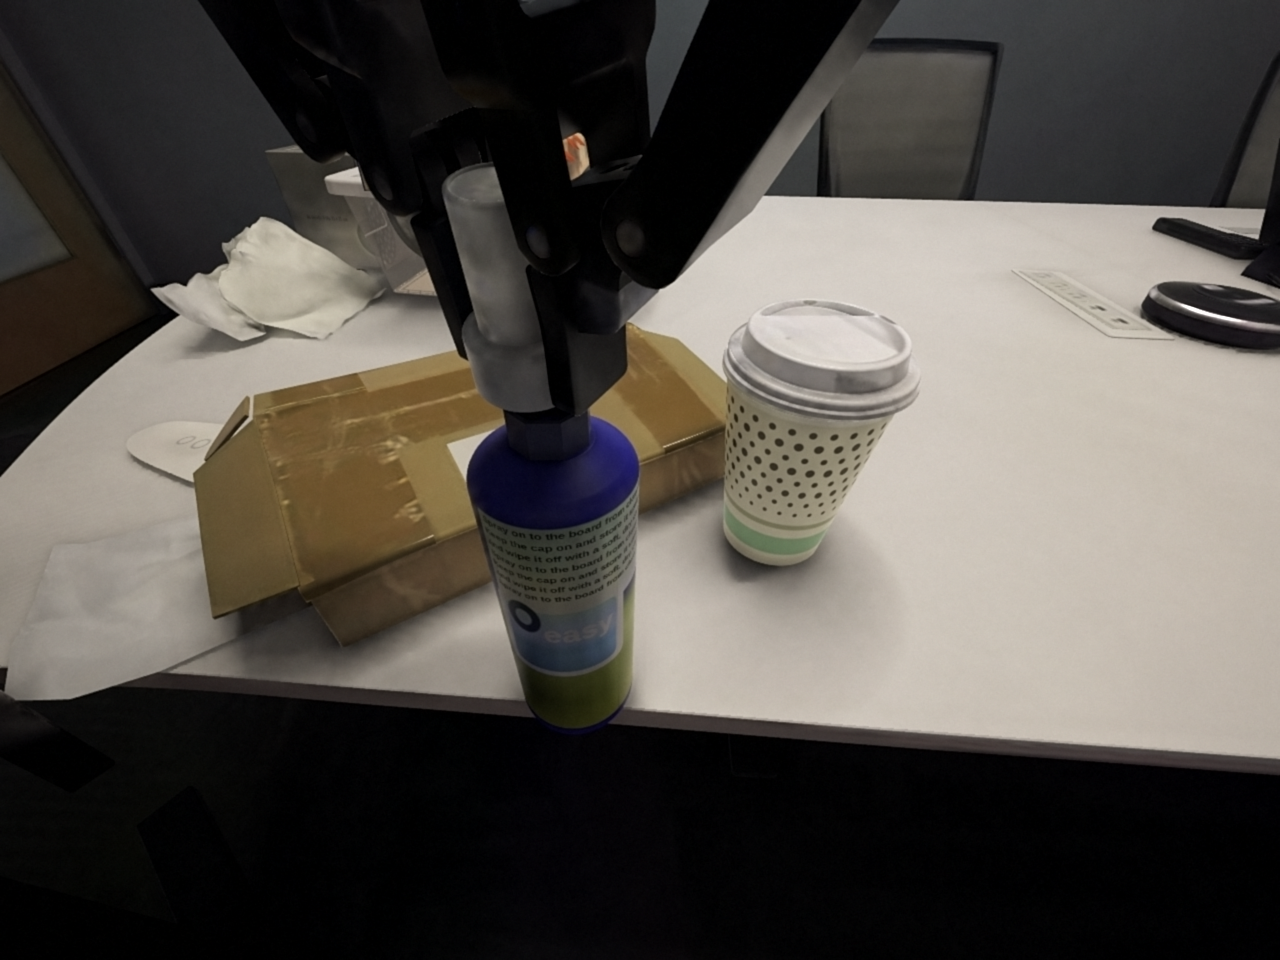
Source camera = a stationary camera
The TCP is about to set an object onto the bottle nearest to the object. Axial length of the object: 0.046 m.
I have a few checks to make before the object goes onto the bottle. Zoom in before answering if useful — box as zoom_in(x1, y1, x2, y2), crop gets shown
zoom_in(350, 70, 760, 480)
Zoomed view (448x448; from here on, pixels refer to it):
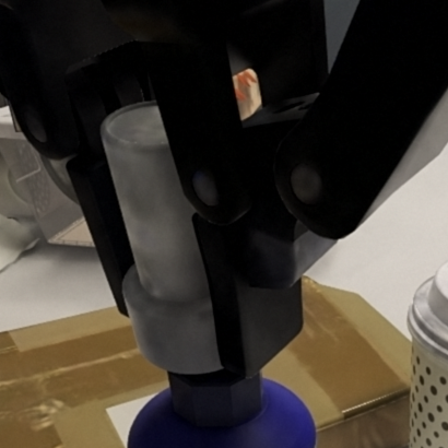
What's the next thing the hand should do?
Swing the object's back end 3° right and 11° farther from the camera, pivoting on its lower end. Shift the object 0.3 cm right. Then push it straight on.
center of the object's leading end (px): (199, 331)
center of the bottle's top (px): (215, 360)
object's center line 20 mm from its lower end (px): (183, 256)
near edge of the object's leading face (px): (205, 374)
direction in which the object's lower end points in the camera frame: [-0.01, 0.61, 0.79]
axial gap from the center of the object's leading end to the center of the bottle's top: 0.8 cm
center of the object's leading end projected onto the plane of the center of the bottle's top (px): (203, 359)
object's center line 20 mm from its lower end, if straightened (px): (188, 247)
